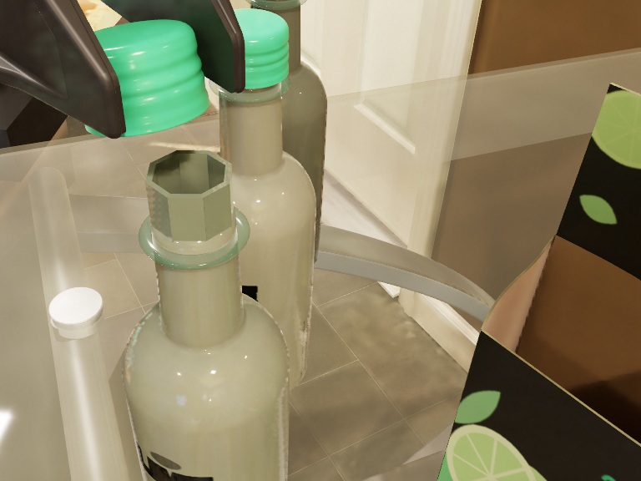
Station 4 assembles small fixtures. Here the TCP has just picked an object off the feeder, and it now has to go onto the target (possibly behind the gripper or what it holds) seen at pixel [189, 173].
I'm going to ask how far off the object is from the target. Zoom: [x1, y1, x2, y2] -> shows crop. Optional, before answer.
[30, 0, 330, 300]
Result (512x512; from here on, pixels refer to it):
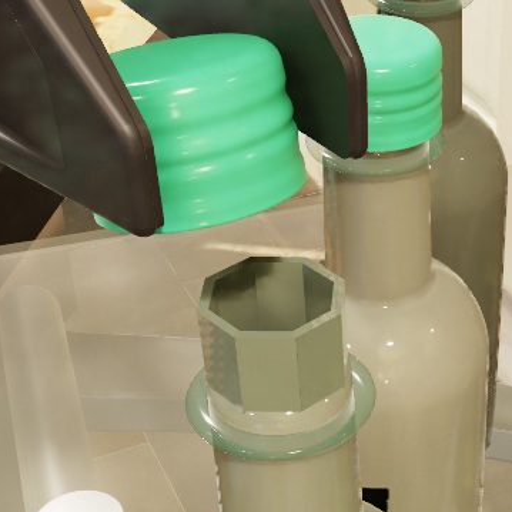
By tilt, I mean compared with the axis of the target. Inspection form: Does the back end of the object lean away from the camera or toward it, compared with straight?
The back end leans 13° away from the camera.
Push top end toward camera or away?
toward
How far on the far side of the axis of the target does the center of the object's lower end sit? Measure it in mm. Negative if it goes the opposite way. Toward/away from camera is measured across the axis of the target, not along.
-4.4
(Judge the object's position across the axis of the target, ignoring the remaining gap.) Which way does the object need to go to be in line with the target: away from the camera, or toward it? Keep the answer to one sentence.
It needs to go away from the camera.
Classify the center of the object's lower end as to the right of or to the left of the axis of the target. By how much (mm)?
7.2 mm left
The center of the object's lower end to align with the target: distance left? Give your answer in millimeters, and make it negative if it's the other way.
-7.2
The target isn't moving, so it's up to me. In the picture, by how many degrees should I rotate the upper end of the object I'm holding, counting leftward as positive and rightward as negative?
-7°
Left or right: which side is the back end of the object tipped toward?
Left
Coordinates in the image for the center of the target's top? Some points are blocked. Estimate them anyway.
[272, 295]
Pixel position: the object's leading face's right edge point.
[308, 175]
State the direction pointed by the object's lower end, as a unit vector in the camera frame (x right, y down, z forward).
[0.12, 0.86, 0.49]
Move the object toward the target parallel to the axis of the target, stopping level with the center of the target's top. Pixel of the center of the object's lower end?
[219, 319]
